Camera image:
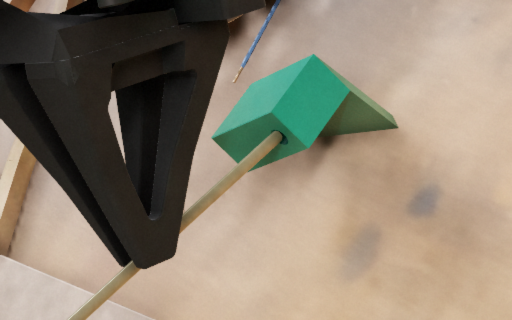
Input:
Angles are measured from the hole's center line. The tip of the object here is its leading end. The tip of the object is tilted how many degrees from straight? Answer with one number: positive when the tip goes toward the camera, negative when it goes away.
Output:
-7°
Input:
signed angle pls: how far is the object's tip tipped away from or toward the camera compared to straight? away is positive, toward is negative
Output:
+7°
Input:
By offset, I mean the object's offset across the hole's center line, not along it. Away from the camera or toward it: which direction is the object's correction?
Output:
Away from the camera.
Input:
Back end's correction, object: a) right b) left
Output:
a
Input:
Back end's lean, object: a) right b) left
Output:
b
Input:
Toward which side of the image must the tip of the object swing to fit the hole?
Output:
Left
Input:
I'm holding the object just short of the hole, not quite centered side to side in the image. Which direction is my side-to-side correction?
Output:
Rightward.
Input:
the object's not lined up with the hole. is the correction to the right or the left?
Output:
to the right
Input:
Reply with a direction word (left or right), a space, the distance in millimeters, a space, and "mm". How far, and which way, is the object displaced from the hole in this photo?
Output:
left 0.7 mm
